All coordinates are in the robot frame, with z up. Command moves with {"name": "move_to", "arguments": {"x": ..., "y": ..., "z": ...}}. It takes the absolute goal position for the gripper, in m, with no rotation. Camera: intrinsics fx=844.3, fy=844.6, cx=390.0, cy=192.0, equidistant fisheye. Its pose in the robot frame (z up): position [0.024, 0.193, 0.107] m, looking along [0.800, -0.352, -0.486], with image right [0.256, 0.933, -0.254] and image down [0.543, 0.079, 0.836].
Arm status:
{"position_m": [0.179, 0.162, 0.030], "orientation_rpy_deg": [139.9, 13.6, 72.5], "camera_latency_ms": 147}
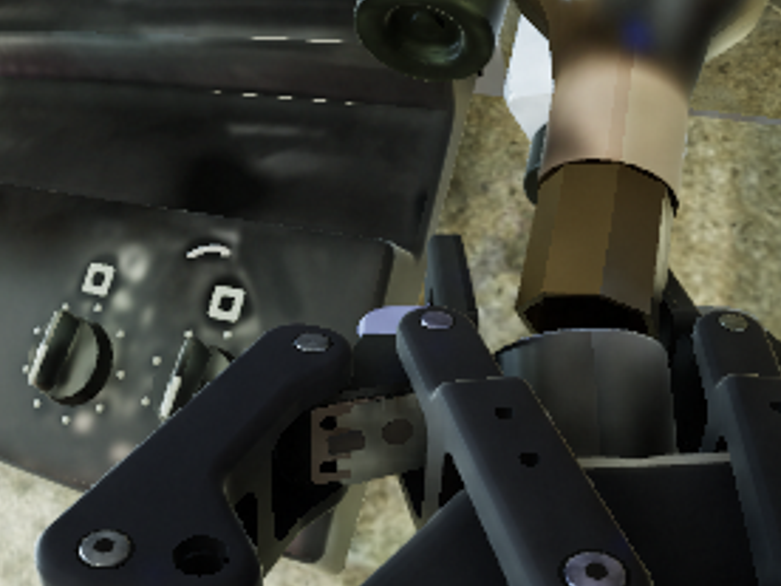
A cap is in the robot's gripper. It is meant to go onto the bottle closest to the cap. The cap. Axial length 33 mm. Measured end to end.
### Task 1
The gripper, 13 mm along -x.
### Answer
{"name": "move_to", "arguments": {"x": 0.166, "y": 0.162, "z": 0.030}}
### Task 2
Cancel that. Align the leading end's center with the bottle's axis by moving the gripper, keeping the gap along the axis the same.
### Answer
{"name": "move_to", "arguments": {"x": 0.182, "y": 0.163, "z": 0.030}}
